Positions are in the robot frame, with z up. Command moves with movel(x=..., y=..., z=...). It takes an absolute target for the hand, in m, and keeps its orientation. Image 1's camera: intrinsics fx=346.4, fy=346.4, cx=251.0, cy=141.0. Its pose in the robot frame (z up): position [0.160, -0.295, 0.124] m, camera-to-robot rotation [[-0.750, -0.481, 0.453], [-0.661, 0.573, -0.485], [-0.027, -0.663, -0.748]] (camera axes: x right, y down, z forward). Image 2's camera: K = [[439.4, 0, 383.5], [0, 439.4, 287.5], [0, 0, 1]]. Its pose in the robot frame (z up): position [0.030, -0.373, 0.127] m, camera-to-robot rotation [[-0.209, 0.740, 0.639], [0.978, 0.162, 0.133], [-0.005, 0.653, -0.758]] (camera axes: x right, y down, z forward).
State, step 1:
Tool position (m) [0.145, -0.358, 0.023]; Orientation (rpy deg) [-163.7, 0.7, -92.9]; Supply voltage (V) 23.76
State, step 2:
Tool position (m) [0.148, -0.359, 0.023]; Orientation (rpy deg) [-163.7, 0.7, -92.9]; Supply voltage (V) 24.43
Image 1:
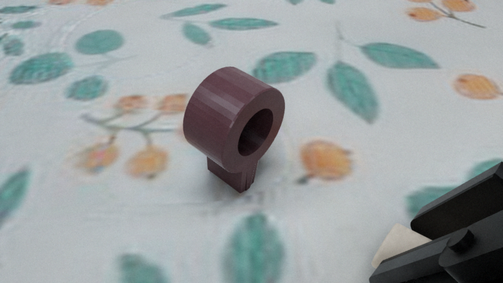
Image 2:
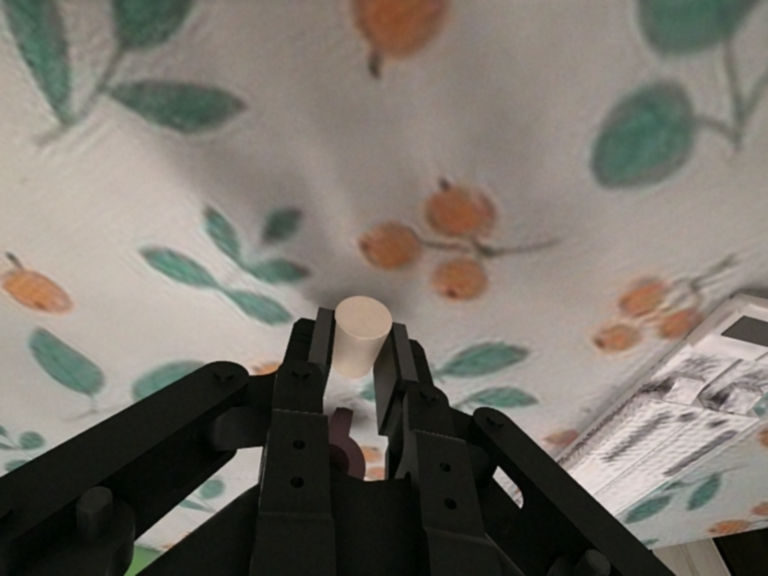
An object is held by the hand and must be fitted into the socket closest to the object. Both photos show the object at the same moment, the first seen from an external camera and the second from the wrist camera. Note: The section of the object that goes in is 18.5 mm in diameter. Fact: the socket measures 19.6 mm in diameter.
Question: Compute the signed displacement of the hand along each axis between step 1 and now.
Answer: [0.003, -0.001, 0.000]
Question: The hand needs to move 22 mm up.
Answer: movel(x=0.148, y=-0.359, z=0.045)
